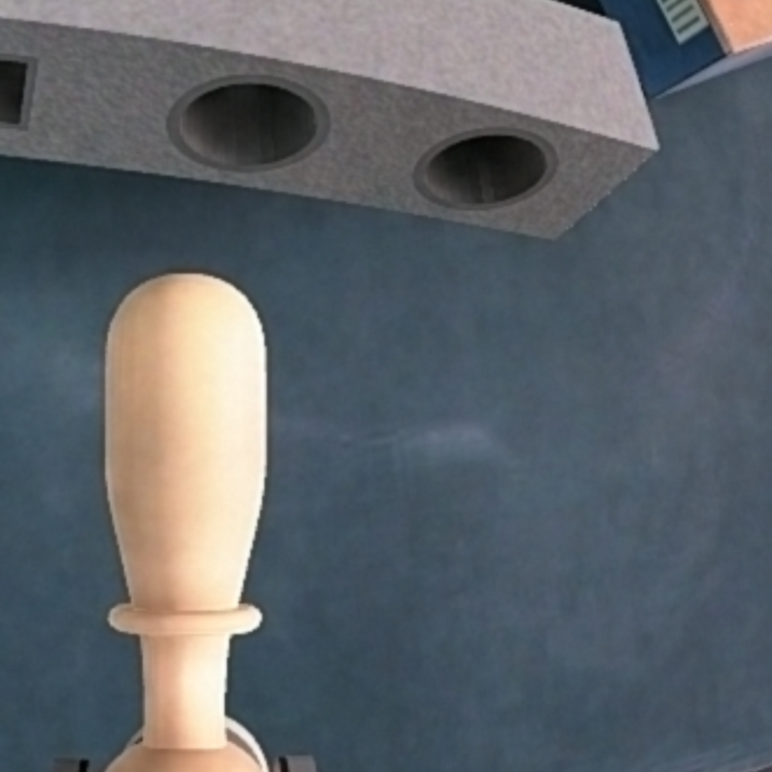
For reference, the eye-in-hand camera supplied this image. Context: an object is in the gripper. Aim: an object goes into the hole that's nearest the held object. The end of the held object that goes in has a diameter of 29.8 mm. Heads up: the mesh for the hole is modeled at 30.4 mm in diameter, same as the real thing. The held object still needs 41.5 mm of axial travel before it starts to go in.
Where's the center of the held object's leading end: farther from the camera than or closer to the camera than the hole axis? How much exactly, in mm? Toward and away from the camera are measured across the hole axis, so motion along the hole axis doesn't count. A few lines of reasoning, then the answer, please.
Leading end at [185, 278], hole at [248, 126]
Gap along the axis ≈ 41.5 mm
Pushed straight in, it lands at [187, 108]
Its miss has a component of 19.3 px closer to the camera
Scale that way ≈ 2.77 px/mm
Offset = 19.3 / 2.77 = 7.0 mm
So: 7.0 mm closer
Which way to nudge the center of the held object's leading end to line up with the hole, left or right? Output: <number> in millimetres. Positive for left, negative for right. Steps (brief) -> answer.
Leading end at [185, 278], hole at [248, 126]
Gap along the axis ≈ 41.5 mm
Pushed straight in, it lands at [187, 108]
Its miss has a component of 61.0 px left
Scale that way ≈ 4.59 px/mm
Offset = 61.0 / 4.59 = 13.3 mm
So: -13.3
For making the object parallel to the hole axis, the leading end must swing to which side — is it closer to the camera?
No
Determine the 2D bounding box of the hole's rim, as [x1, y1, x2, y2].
[179, 83, 317, 165]
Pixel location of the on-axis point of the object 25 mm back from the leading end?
[185, 407]
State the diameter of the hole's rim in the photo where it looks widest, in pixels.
137
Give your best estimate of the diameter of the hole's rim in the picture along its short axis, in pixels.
82
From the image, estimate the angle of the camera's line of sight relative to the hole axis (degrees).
53
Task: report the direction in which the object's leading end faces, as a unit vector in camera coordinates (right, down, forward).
[0.00, -0.98, 0.17]
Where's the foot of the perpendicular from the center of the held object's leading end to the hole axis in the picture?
[253, 293]
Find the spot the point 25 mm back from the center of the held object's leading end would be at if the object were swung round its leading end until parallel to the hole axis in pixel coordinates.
[184, 400]
